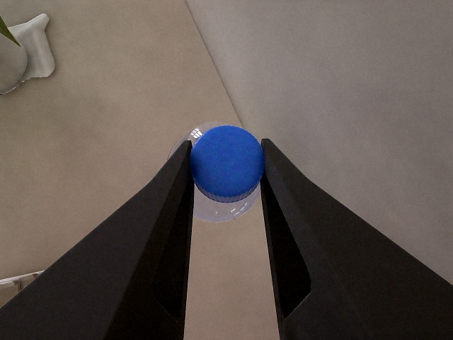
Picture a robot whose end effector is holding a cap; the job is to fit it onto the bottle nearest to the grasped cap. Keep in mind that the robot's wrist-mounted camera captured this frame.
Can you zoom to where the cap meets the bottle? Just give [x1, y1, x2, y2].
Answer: [150, 70, 360, 280]
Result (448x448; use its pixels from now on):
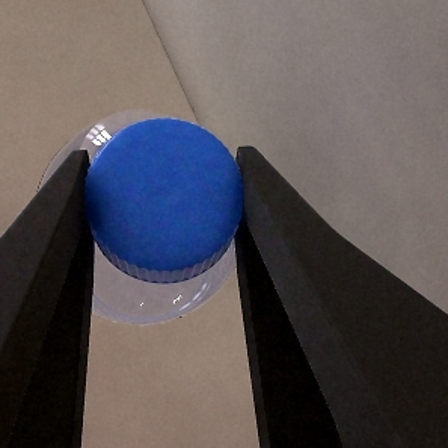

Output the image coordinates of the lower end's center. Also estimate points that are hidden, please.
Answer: (163, 209)

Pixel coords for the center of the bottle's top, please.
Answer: (136, 165)

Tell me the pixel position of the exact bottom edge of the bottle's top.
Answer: (136, 224)

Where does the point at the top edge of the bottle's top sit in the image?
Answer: (137, 108)

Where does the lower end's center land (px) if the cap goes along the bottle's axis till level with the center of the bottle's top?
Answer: (162, 216)

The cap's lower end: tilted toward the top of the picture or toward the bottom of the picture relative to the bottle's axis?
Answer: Down

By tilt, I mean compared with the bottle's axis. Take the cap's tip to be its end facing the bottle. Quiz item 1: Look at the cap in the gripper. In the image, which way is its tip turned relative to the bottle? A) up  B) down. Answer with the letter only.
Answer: B

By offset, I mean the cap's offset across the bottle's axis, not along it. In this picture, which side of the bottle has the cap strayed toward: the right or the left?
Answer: It has strayed toward the right.

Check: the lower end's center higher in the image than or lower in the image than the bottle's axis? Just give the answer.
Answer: Lower

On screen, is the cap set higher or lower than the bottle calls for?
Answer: lower

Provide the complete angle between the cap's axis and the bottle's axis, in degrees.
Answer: 3.5
